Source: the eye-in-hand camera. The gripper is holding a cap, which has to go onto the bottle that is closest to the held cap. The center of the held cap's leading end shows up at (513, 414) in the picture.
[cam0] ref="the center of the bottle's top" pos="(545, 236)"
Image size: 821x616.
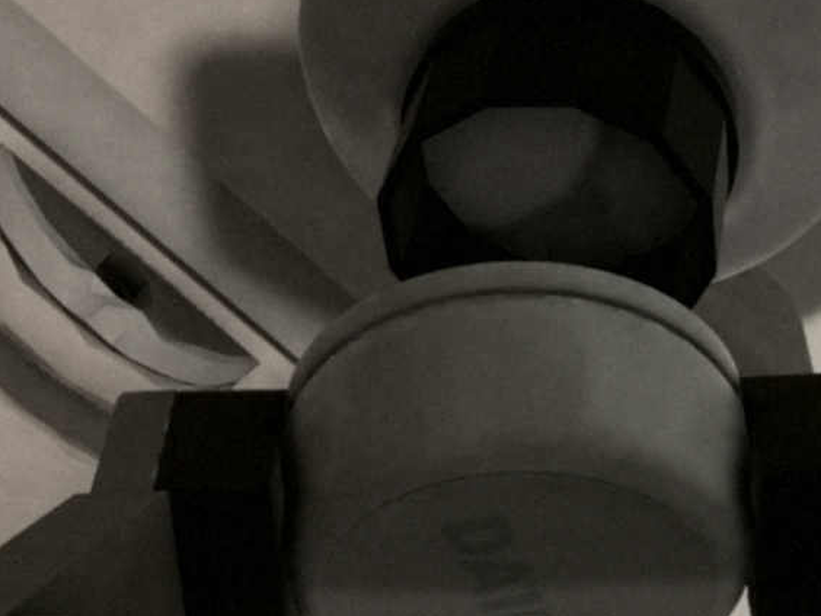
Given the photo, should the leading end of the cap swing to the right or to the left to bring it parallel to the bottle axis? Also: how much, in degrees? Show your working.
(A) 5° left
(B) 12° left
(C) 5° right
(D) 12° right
Leading end at (513, 414)
10 mm back along its center line: (516, 505)
If it were straight, that would be at (494, 493)
The difference has a component of 23.9 px to the right
At about 11.86 px/mm, that's 23.9 / 11.86 = 2.0 mm
Its rear end leans asin(2.0 / 10) = 12° that way, so its leading end points to the left
=> D

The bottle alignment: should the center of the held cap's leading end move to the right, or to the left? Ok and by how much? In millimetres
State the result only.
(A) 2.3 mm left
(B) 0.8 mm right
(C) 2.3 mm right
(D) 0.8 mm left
D

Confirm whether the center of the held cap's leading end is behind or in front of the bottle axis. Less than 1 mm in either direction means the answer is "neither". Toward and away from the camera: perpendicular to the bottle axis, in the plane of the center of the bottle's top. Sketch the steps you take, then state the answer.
Leading end at (513, 414), bottle at (545, 236)
Gap along the axis ≈ 29.0 mm
Pushed straight on, it lands at (559, 215)
Its miss has a component of 23.0 px toward the viewer
Scale that way ≈ 7.92 px/mm
Offset = 23.0 / 7.92 = 2.9 mm
=> in front

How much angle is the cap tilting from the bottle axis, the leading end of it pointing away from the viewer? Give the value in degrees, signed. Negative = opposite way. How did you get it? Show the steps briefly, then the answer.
If it were straight, the cap would be seen about 44° from end-on
It's seen about 51° from end-on
Its rear end leans 51 - 44 = 7° away from the viewer, so its leading end points toward the viewer
=> -7

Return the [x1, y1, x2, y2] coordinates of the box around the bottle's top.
[380, 95, 714, 363]

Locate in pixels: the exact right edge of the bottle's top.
(715, 275)

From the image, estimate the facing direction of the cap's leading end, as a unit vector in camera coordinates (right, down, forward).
[0.00, -0.73, 0.68]

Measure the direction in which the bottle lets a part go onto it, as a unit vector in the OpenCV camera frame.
[0.19, -0.62, 0.76]

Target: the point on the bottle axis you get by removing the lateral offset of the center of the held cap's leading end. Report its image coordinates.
(498, 434)

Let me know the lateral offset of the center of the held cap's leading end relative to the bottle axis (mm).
3.0 mm
